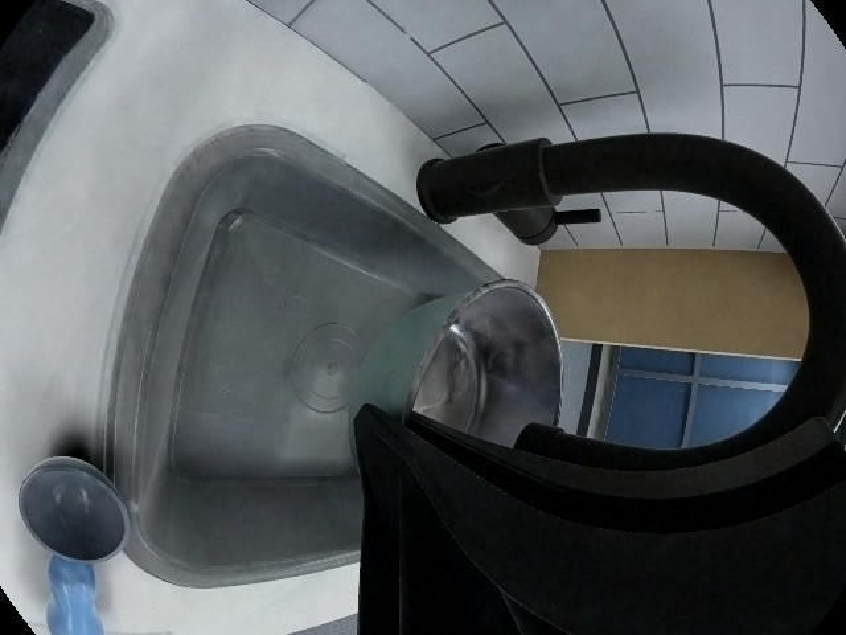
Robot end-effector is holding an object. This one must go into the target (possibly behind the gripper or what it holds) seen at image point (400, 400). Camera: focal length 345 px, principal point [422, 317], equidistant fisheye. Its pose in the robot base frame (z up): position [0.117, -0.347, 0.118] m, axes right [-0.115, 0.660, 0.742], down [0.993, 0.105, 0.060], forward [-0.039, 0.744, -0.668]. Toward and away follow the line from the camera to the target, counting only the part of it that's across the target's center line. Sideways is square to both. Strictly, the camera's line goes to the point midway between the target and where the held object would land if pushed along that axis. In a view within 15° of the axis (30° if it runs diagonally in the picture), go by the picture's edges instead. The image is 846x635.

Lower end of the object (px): [424, 405]
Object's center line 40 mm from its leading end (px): [492, 424]
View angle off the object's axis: 48°
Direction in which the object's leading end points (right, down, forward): [-0.70, -0.04, 0.71]
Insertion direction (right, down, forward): [-0.74, -0.06, 0.67]
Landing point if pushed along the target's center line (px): [416, 402]
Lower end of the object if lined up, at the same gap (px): [409, 403]
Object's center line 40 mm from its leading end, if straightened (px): [495, 425]
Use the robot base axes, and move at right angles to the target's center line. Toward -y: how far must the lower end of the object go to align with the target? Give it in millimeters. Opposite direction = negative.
11.3
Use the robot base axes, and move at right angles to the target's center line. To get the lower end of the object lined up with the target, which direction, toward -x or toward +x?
-x
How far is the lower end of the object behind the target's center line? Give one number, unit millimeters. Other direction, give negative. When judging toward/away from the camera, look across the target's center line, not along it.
11.4
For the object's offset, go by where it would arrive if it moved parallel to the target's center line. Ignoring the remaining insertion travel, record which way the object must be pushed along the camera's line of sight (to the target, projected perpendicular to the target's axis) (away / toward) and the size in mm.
Toward, 11.4 mm
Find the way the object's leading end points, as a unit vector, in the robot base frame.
[0.02, 0.06, -1.00]
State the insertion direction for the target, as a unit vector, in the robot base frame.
[0.00, 0.00, -1.00]
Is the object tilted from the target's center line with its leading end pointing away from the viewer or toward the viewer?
Away
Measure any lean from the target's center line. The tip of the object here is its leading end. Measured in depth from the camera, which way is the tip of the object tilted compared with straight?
Away from the camera
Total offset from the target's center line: 11.5 mm
